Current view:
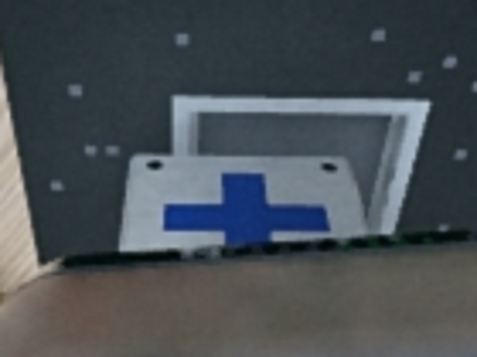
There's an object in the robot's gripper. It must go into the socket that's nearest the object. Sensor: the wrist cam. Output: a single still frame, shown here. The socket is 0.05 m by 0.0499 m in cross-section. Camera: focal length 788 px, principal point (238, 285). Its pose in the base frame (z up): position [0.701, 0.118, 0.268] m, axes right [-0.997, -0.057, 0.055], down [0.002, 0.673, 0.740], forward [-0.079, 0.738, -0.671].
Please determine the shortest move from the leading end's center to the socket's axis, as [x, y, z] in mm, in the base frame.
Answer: [-13.9, -0.9, 0.0]
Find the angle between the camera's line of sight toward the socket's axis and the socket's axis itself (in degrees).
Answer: 42 degrees
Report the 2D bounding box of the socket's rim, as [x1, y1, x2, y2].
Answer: [188, 112, 409, 265]
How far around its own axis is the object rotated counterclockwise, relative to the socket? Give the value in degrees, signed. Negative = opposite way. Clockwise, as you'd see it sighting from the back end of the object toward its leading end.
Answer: 1
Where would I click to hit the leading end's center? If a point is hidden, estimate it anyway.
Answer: (237, 240)
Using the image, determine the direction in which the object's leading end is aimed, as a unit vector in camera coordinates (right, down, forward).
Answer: [-0.04, -0.66, 0.75]
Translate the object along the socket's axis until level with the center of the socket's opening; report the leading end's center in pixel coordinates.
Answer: (233, 199)
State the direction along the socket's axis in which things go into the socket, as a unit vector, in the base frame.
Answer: [0.00, 0.00, -1.00]
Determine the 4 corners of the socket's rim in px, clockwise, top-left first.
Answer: (190, 112), (409, 115), (369, 265), (188, 265)
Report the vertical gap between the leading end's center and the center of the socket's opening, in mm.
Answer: 14.5 mm
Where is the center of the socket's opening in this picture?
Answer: (289, 196)
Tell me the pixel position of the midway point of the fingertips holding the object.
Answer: (244, 273)
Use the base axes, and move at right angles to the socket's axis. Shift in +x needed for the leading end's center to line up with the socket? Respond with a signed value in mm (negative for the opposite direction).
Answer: -13.9
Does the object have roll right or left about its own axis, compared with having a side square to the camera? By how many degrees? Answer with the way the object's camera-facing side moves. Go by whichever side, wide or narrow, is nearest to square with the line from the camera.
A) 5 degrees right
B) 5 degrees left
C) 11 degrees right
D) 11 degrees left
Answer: A
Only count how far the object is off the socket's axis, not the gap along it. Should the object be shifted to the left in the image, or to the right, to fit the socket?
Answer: It should be shifted to the right.
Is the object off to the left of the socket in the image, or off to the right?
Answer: It's off to the left.
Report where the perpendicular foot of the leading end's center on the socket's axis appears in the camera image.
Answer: (295, 237)
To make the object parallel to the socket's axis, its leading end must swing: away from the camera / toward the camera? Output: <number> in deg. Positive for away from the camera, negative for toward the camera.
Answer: -7
